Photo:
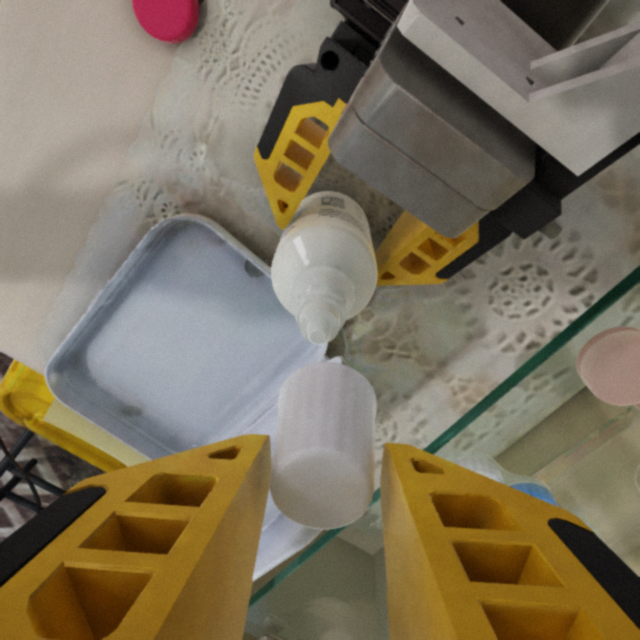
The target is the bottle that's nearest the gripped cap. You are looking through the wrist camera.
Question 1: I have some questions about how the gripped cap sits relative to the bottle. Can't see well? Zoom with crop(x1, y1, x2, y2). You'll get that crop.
crop(210, 290, 420, 500)
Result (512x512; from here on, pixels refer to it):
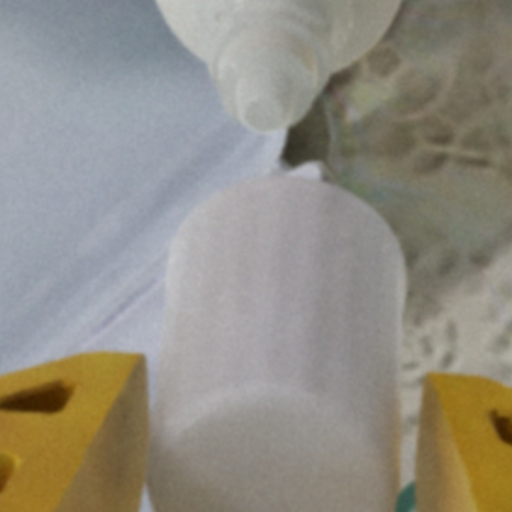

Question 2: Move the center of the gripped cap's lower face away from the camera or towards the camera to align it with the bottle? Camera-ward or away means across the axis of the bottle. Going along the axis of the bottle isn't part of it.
towards

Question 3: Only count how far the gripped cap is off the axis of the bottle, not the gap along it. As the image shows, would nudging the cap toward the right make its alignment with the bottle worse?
Yes

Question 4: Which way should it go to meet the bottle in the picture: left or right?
Left

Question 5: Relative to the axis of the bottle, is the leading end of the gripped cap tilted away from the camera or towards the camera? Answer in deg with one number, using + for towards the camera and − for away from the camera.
-4

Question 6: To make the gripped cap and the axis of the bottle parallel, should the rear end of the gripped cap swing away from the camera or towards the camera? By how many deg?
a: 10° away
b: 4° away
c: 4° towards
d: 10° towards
b

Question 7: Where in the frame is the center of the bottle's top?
(264, 114)

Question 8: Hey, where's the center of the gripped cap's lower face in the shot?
(286, 277)

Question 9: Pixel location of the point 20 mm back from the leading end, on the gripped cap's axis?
(276, 407)

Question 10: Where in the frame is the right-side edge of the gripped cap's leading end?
(405, 289)

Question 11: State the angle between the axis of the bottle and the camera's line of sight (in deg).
30

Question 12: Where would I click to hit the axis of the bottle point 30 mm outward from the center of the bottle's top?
(247, 257)

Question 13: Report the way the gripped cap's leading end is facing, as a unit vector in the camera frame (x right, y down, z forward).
[0.06, -0.39, 0.92]

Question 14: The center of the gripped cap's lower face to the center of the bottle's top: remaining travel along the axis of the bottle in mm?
30.1 mm

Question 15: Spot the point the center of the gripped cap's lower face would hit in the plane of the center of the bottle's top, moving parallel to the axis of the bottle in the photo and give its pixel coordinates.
(295, 131)
